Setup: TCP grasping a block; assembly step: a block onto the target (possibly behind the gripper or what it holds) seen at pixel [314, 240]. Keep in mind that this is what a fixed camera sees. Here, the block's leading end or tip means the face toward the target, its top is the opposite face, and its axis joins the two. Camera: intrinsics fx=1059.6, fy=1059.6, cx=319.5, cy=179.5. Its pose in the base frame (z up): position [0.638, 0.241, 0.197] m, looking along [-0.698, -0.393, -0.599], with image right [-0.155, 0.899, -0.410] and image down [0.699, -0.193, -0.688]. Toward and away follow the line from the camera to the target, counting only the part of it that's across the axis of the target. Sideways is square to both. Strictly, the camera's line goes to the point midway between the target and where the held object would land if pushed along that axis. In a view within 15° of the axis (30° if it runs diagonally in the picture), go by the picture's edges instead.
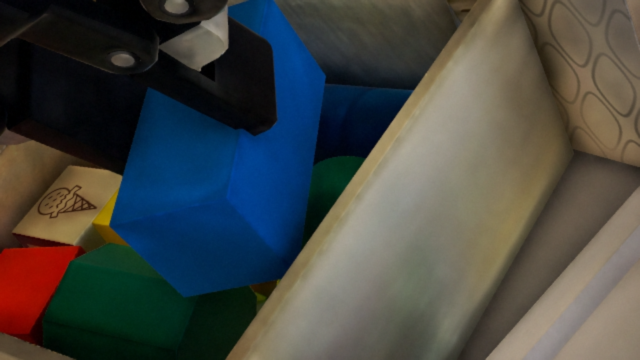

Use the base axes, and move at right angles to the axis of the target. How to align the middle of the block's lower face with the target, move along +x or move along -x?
+x

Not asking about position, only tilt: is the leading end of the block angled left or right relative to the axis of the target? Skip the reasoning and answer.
Right

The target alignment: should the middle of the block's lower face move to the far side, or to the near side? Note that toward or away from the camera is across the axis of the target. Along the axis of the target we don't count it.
Near side

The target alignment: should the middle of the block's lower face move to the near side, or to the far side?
Near side

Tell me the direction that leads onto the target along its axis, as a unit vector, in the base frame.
[0.00, 0.00, -1.00]

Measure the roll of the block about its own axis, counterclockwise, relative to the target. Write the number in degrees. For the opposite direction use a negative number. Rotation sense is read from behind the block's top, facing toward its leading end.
-1

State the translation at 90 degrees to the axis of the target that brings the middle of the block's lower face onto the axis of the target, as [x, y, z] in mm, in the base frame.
[1.4, 5.3, 0.0]

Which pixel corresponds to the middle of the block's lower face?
(258, 181)

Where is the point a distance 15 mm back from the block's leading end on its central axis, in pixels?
(225, 142)

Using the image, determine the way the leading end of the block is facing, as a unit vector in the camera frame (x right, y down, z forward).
[0.45, 0.59, 0.67]

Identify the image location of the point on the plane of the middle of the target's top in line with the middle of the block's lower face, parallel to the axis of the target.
(296, 239)
